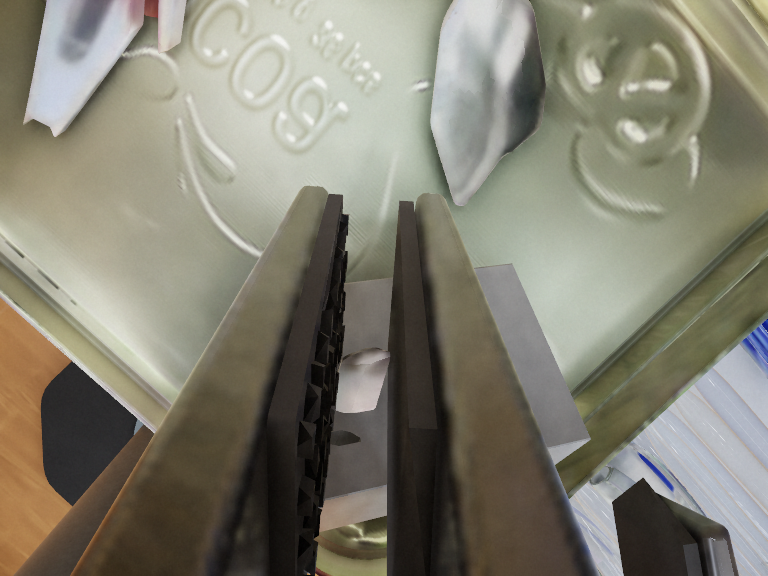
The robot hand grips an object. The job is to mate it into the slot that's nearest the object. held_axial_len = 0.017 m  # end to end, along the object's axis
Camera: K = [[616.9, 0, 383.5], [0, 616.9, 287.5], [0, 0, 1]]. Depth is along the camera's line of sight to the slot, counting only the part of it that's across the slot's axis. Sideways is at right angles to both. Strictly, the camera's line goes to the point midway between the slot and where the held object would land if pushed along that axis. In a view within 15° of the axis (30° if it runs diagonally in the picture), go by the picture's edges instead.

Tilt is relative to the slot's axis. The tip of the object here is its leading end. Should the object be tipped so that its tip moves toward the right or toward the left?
Its tip should move toward the left.

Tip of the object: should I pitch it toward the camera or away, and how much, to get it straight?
Away, 5°

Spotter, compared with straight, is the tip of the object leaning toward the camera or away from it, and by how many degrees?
Toward the camera, 5°

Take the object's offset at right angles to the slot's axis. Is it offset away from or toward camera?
Toward

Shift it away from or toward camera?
Away

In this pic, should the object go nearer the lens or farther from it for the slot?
Farther
